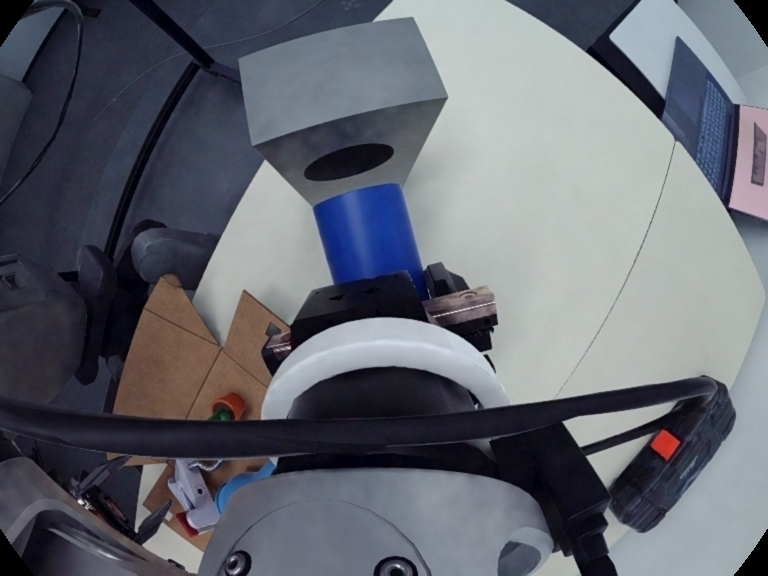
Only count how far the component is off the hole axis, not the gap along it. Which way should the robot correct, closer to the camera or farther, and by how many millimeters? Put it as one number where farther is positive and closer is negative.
+4.6 mm
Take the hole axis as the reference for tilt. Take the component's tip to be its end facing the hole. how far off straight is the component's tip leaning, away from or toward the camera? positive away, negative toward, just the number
-5.3°
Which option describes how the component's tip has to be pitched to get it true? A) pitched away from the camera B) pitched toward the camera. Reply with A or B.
A
